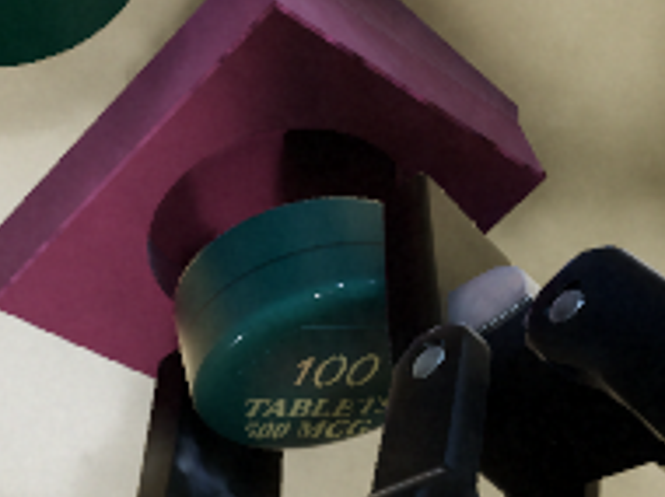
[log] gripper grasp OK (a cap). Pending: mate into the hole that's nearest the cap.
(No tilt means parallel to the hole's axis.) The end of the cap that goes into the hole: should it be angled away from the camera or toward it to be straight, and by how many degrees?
Away from the camera, 8°
